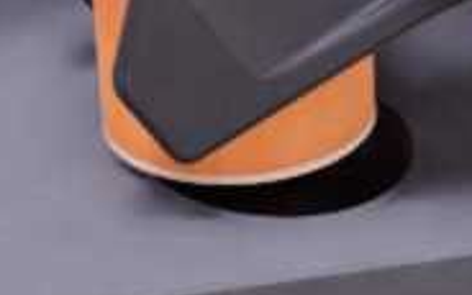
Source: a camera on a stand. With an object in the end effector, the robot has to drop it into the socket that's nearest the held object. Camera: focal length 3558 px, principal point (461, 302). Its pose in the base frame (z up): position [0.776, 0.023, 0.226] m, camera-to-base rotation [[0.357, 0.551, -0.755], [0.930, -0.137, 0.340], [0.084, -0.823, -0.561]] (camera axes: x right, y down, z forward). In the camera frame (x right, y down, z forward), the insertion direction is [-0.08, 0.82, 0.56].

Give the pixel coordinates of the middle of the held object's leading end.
(239, 119)
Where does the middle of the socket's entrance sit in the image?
(273, 139)
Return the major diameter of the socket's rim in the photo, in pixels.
281
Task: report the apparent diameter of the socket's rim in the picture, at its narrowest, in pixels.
148
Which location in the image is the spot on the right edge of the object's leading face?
(375, 114)
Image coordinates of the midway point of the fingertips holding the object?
(115, 62)
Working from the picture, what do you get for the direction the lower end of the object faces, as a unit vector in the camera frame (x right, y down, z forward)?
[0.03, 0.85, 0.52]
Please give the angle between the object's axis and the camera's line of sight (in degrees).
62
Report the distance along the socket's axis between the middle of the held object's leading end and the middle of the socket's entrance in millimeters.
1.9 mm
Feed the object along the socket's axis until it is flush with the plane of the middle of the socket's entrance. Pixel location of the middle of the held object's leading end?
(238, 135)
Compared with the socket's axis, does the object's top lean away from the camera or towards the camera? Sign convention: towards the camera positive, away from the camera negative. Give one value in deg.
-3
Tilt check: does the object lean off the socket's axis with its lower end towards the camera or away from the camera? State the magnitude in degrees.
3° towards
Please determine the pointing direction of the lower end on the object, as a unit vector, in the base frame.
[0.09, 0.08, -0.99]
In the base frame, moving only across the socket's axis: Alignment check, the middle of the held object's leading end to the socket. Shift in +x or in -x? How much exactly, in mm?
1.6 mm +x
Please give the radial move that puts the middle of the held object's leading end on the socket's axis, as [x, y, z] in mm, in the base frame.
[1.6, 3.2, 0.0]
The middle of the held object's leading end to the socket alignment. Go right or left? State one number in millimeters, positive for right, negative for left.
3.5
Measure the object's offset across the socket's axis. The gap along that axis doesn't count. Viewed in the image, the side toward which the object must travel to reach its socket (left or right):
Right
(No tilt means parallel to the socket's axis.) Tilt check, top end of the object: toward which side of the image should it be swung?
Right
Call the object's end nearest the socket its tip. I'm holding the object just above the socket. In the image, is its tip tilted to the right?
Yes
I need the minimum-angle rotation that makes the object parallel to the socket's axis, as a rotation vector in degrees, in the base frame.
[-5, 5, 0]
